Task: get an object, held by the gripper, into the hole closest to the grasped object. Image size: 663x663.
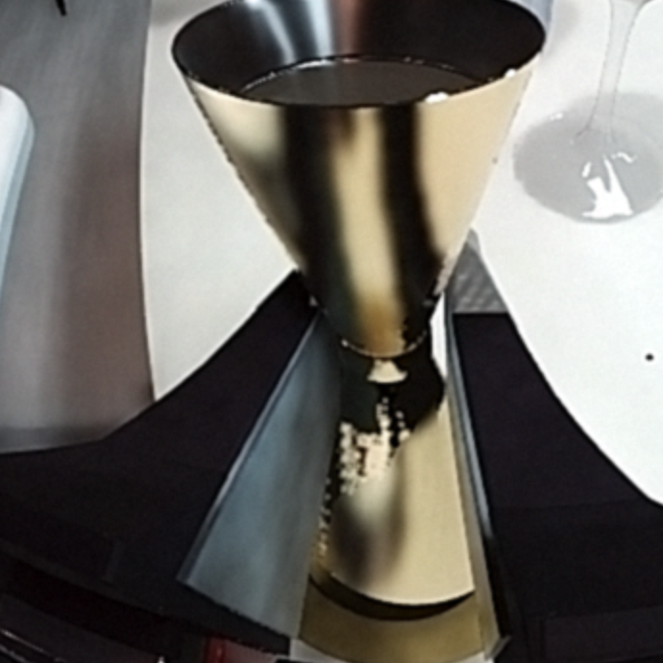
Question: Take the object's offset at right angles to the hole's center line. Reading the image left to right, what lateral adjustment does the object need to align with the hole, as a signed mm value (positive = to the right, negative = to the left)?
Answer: -5 mm

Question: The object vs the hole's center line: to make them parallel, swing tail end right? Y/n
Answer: Yes

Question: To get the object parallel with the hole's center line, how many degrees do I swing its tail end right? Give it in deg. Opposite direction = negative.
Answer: 2

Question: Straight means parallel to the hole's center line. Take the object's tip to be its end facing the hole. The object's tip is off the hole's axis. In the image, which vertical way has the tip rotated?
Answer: Down

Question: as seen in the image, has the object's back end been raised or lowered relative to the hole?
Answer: it's been raised.

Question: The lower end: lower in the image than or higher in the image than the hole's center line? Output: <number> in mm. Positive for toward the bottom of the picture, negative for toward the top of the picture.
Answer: -4

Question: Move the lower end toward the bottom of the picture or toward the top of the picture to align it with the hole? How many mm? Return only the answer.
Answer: 4 mm down

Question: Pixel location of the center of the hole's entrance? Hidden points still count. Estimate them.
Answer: (393, 531)

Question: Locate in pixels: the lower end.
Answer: (411, 510)

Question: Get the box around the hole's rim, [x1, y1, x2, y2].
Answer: [290, 445, 497, 621]

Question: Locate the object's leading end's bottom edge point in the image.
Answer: (403, 604)

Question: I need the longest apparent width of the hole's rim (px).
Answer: 208

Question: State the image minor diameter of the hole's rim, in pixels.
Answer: 174

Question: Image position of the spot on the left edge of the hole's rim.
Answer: (291, 517)

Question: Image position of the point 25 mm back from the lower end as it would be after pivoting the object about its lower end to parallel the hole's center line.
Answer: (406, 488)

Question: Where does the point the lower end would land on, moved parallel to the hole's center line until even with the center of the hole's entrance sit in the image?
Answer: (414, 520)
